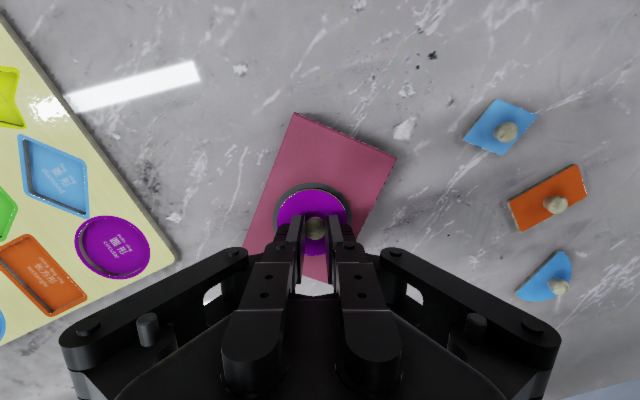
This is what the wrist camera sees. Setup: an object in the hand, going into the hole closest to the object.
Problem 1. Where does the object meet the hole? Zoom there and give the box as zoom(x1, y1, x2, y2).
zoom(240, 150, 380, 290)
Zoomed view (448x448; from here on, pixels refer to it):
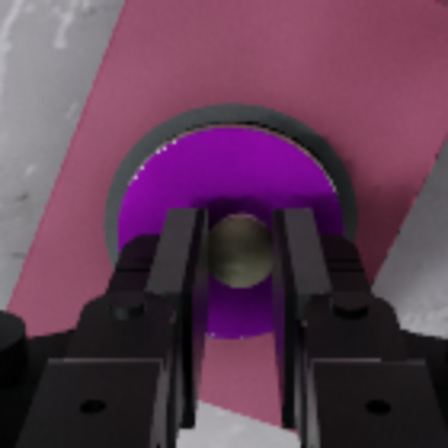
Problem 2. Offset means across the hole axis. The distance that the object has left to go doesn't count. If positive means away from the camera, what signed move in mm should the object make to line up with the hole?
+1.3 mm
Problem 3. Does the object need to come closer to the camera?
No.
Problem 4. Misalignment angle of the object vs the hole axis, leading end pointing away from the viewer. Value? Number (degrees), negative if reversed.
1.3
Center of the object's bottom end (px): (231, 230)
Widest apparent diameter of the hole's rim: 220 px
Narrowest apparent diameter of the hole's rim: 203 px
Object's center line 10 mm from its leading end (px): (230, 250)
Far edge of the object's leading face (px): (239, 330)
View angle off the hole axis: 22.1 degrees
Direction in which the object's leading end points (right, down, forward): [-0.01, -0.29, 0.96]
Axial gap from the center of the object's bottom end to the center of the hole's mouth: 5.1 mm
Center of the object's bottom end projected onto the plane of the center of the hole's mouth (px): (230, 220)
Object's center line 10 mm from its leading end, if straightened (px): (233, 251)
